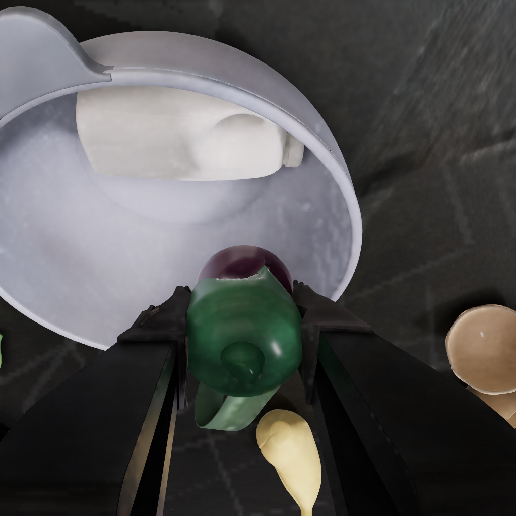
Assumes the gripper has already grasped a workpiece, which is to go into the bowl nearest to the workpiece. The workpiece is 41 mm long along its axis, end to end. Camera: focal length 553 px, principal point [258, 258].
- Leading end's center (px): [244, 288]
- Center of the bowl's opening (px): [164, 254]
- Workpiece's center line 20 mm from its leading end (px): [244, 325]
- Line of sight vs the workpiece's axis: 27.1°
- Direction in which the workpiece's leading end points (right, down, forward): [-0.02, -0.41, 0.91]
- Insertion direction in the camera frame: [-0.02, -0.74, 0.68]
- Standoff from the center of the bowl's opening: 16.8 mm
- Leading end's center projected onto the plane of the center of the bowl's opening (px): [244, 245]
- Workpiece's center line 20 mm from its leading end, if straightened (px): [244, 348]
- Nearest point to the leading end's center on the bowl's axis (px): [158, 297]
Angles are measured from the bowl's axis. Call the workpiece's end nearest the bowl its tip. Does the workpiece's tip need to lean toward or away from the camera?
It needs to lean toward the camera.
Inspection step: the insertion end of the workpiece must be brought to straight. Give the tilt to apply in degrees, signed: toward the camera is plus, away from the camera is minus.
23.4°
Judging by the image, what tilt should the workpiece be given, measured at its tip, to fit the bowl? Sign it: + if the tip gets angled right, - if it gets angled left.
-2.6°
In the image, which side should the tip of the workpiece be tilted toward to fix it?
Left
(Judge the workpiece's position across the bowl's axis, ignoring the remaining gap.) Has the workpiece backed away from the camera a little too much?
No
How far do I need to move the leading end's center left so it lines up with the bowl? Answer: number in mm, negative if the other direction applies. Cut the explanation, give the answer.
24.0
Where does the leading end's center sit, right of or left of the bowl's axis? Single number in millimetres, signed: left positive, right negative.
-24.0
